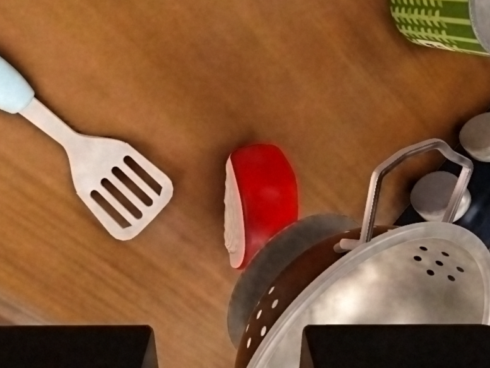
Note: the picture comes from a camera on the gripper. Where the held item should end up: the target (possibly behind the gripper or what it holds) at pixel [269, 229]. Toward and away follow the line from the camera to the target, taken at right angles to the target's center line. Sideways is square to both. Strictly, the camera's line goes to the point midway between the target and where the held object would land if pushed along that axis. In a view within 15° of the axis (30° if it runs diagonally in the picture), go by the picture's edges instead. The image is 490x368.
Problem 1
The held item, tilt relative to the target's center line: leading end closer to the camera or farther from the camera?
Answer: closer

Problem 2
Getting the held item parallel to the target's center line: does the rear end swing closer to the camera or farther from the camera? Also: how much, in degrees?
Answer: closer, 7.2 degrees
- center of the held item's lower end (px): (303, 288)
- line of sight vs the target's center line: 39.3 degrees
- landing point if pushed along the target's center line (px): (257, 233)
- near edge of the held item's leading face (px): (263, 242)
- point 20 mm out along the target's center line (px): (291, 254)
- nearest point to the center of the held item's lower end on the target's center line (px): (317, 283)
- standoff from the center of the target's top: 38.8 mm
